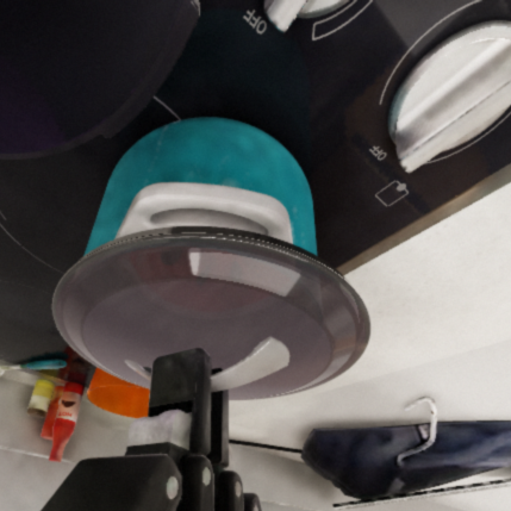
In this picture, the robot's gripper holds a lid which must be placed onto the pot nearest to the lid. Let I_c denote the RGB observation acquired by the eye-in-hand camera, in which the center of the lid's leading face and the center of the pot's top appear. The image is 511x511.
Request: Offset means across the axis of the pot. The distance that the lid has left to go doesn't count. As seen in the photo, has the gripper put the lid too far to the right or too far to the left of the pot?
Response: It has put it too far to the right.

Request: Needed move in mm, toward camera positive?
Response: -15 mm

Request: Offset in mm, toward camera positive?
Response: 15 mm

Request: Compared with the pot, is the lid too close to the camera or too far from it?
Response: Too close
